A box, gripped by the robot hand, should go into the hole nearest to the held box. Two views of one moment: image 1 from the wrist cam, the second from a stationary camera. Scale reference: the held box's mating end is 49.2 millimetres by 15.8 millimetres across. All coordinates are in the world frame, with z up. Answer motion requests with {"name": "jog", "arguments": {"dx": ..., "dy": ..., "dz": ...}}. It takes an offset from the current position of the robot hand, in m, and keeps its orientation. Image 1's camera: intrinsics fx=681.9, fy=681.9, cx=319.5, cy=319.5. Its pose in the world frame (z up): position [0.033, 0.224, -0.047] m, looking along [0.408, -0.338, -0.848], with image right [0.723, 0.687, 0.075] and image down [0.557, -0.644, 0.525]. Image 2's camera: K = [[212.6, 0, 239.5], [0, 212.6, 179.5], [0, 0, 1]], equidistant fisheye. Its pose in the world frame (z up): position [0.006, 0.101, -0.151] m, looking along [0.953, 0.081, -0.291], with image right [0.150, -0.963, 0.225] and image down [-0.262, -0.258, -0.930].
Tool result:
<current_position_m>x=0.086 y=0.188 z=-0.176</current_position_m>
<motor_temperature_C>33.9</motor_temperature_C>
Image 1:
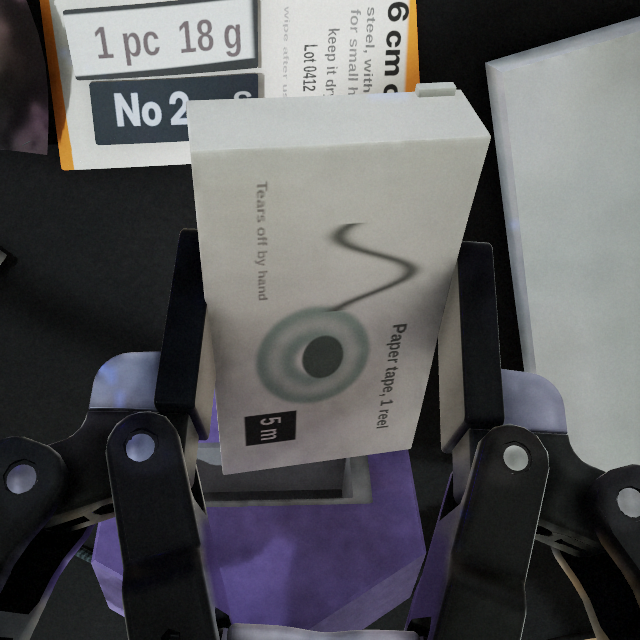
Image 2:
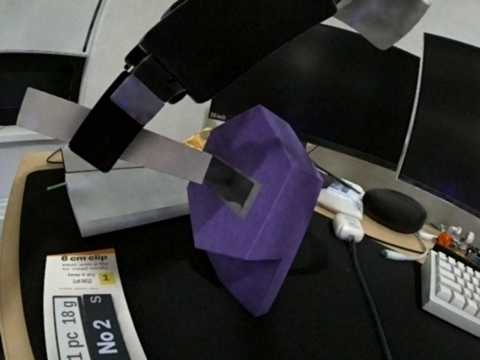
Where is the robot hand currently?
x=0.086 y=0.188 z=-0.176
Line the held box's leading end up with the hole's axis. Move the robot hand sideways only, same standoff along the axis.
{"name": "jog", "arguments": {"dx": -0.011, "dy": -0.009, "dz": -0.002}}
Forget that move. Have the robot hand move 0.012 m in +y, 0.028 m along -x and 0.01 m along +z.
{"name": "jog", "arguments": {"dx": -0.028, "dy": 0.012, "dz": 0.010}}
